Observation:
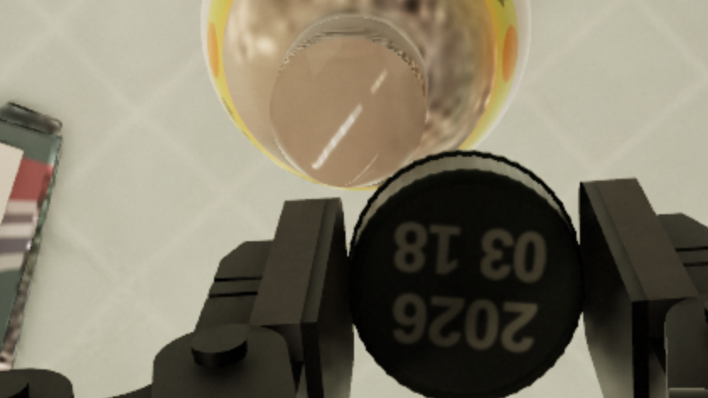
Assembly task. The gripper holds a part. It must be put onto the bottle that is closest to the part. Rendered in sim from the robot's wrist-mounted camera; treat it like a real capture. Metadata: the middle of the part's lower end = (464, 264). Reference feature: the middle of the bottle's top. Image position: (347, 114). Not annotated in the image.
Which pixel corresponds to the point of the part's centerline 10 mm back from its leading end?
(465, 277)

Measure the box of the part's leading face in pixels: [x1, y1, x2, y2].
[348, 148, 579, 378]

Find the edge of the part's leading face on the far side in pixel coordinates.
(456, 378)

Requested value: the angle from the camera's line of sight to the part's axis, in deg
10°

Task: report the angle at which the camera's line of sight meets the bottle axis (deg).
17°

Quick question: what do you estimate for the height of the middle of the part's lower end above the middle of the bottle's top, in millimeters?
38.5 mm

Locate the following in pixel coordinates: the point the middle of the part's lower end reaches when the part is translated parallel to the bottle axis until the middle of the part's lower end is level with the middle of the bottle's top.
(457, 169)

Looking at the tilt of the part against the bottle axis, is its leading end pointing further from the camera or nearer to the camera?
Further

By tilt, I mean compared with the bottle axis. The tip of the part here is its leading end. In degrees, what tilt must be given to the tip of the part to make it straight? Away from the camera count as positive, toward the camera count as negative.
-13°

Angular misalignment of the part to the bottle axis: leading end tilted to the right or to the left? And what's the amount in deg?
Right, 1°

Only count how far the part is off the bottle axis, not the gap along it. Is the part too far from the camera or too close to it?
Too far from the camera, by 8.1 mm.

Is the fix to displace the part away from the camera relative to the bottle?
No
